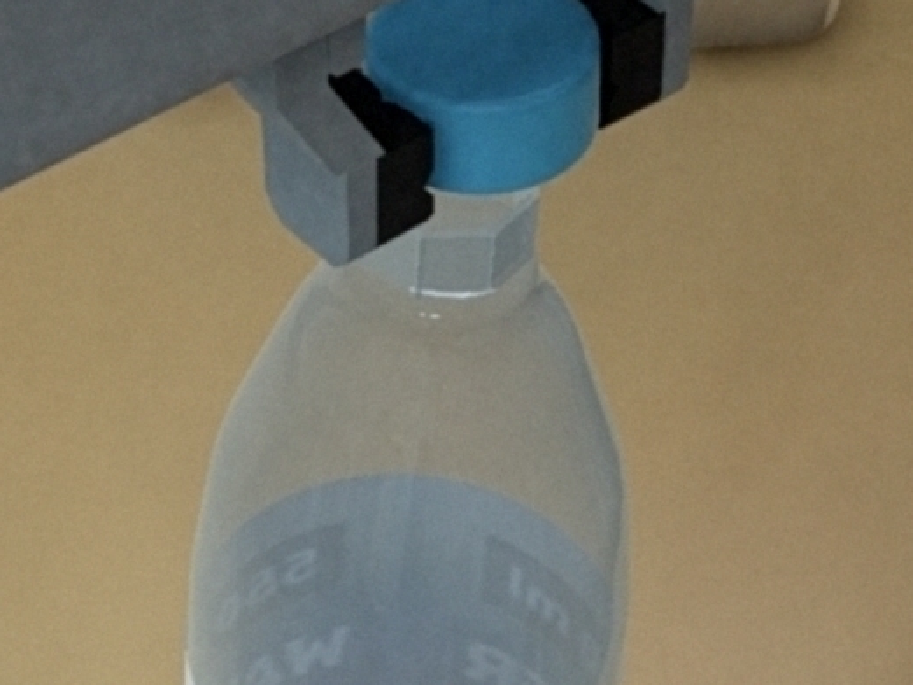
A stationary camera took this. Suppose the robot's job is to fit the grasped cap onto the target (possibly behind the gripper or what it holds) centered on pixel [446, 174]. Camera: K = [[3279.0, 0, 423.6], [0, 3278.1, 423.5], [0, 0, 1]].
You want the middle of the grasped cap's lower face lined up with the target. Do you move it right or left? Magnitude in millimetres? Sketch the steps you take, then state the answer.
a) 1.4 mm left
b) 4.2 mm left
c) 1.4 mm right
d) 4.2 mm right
Bottom at [482, 126], target at [446, 174]
Gap along the axis ≈ 3.2 mm
Pushed straight on, it lands at [480, 144]
Its miss has a component of 31.7 px right
Scale that way ≈ 7.52 px/mm
Offset = 31.7 / 7.52 = 4.2 mm
Answer: b

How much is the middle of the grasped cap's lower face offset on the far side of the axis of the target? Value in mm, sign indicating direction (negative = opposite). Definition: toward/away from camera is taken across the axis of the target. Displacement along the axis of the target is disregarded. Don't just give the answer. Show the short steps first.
Bottom at [482, 126], target at [446, 174]
Gap along the axis ≈ 3.2 mm
Pushed straight on, it lands at [480, 144]
Its miss has a component of 33.0 px away from the camera
Scale that way ≈ 5.11 px/mm
Offset = 33.0 / 5.11 = 6.5 mm
Answer: 6.5

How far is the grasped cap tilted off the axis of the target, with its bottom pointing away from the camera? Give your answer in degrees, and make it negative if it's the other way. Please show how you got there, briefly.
Bottom at [482, 126]
10 mm back along its center line: [481, 65]
If it were straight, that would be at [487, 69]
The difference has a component of 3.9 px away from the camera
At about 5.05 px/mm, that's 3.9 / 5.05 = 0.8 mm
Its top leans asin(0.8 / 10) = 5° that way, so its bottom points towards the camera
Answer: -5

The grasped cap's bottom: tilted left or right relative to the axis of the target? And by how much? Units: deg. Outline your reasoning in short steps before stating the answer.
Bottom at [482, 126]
10 mm back along its center line: [481, 65]
If it were straight, that would be at [487, 69]
The difference has a component of 6.3 px left
At about 7.64 px/mm, that's 6.3 / 7.64 = 0.8 mm
Its top leans asin(0.8 / 10) = 5° that way, so its bottom points right
Answer: 5° right

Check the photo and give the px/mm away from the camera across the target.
5.2

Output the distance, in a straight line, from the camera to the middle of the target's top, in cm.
43.5 cm

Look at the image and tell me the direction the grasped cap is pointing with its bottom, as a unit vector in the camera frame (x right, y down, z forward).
[0.02, 0.73, 0.68]

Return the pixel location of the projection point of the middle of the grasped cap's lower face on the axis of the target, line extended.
[447, 156]

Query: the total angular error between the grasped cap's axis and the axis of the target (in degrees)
7
